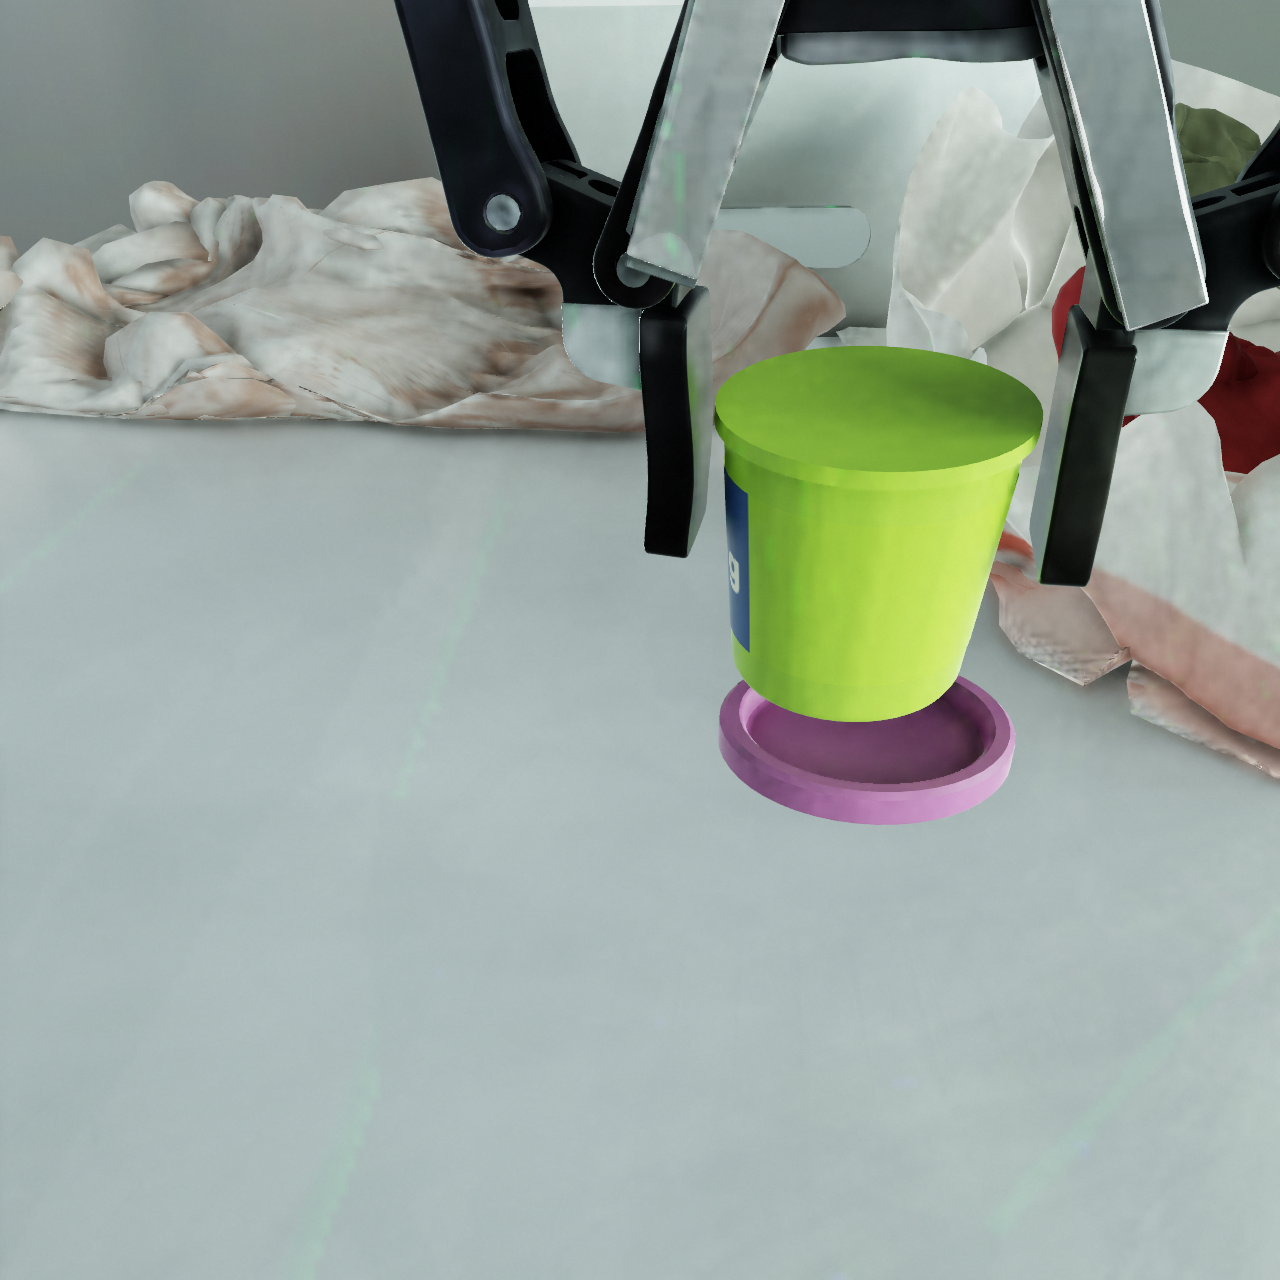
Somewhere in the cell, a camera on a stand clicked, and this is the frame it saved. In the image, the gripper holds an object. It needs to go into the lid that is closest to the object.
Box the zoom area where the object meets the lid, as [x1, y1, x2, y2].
[610, 370, 1210, 970]
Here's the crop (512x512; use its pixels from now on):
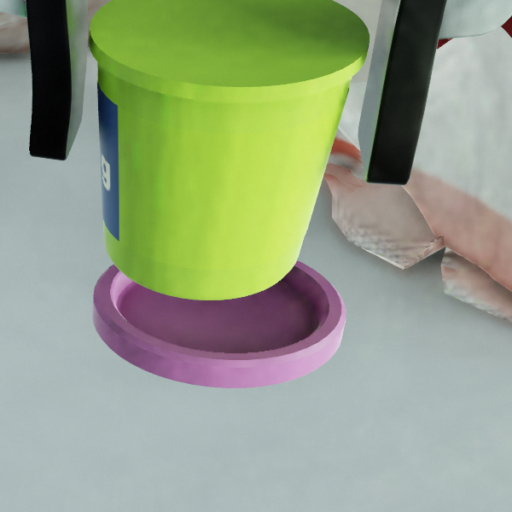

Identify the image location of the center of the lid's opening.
(217, 295)

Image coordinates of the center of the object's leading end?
(200, 246)

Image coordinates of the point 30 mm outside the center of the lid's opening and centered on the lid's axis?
(229, 162)

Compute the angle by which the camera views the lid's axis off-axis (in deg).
58.6°

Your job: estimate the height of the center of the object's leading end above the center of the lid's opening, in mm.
13 mm

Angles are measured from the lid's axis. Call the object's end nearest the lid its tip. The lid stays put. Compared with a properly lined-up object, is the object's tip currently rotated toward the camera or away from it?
The tip is rotated 6.3° away from the camera.

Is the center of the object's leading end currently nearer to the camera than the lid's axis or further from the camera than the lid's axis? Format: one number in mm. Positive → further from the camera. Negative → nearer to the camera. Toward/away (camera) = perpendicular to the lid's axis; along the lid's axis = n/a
-4

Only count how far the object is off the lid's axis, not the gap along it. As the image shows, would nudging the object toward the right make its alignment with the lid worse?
No

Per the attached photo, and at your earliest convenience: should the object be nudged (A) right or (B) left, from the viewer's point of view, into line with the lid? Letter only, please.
A

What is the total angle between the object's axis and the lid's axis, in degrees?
6.3°
